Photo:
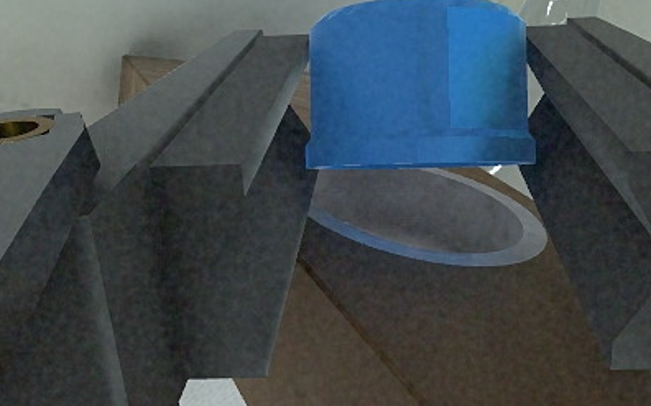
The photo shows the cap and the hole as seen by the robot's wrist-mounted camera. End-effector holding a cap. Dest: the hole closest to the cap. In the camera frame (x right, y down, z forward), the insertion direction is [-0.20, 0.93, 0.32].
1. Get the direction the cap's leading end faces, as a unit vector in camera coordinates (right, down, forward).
[0.02, 1.00, -0.01]

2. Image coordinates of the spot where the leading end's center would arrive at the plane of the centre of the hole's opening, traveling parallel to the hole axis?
(403, 234)

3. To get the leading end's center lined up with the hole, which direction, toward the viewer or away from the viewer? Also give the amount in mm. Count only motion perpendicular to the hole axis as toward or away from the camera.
Away, 15.1 mm

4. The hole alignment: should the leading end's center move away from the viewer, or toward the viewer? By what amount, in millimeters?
Away, 15.1 mm

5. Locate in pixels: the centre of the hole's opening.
(414, 202)

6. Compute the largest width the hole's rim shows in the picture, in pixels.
223 px

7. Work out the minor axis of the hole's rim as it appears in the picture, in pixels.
76 px

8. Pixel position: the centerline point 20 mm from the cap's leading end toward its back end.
(416, 27)

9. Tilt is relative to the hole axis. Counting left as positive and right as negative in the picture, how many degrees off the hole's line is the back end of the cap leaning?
15°

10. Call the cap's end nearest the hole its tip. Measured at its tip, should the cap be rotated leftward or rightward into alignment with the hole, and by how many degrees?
Leftward, 15°

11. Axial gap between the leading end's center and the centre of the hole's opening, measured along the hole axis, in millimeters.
11.0 mm

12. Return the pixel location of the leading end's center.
(419, 166)

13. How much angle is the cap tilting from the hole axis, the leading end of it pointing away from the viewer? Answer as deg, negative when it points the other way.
-18

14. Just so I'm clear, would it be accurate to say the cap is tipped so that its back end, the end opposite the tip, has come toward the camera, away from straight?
No
